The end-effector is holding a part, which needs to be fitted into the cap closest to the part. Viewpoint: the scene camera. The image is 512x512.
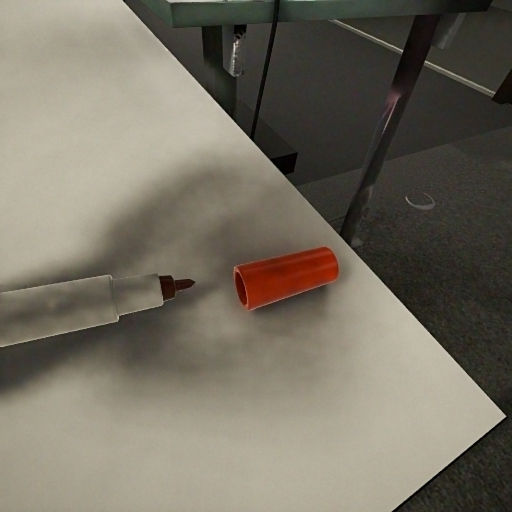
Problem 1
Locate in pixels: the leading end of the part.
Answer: [196, 281]
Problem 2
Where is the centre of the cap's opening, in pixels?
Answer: [240, 288]
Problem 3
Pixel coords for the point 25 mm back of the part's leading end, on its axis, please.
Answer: [118, 297]
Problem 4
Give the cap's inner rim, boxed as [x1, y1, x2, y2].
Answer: [235, 272, 246, 305]
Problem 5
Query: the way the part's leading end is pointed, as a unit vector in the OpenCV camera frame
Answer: [0.92, -0.16, 0.36]
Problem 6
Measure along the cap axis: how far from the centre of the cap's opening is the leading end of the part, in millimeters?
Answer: 14 mm
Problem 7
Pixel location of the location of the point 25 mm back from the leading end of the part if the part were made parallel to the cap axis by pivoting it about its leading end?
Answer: [120, 301]
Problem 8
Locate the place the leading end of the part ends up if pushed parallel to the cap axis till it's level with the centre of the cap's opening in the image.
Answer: [234, 271]
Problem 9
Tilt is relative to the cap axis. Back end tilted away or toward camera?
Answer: toward
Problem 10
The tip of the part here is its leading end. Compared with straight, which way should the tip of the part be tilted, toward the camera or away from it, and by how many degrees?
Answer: Toward the camera, 4.1°
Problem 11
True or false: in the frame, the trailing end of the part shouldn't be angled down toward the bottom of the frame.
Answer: False
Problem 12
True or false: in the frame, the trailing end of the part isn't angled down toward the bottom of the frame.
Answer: True
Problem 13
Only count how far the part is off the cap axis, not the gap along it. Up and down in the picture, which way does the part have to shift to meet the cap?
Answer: Down
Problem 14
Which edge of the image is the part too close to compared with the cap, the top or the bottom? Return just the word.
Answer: top
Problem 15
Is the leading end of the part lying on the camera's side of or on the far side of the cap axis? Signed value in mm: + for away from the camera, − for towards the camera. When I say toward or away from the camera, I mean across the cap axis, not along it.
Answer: 2
